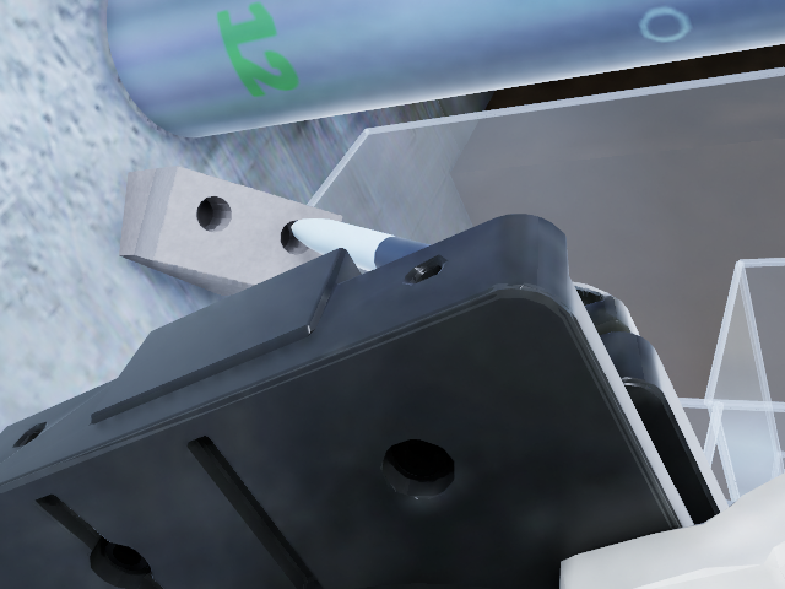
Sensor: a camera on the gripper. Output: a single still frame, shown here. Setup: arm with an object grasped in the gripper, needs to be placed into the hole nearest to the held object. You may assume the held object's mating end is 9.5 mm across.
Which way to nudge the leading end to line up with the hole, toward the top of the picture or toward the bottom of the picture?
down

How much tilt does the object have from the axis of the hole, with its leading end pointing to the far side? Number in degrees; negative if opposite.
+1

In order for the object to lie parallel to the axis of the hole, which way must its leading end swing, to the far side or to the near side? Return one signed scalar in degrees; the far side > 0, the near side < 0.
-1

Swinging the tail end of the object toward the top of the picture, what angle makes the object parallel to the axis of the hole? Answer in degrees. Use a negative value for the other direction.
+4

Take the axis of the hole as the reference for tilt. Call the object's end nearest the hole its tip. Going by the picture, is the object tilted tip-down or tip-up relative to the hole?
tip-up

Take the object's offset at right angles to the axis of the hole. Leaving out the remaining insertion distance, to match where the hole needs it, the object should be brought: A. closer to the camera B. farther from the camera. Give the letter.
B

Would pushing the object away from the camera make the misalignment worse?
No

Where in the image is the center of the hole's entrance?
(296, 237)

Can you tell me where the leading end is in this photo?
(295, 227)

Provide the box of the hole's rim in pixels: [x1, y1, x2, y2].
[280, 220, 312, 254]

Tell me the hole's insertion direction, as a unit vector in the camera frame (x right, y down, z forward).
[-0.46, -0.10, 0.88]

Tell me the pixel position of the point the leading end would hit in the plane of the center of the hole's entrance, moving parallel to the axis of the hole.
(286, 226)
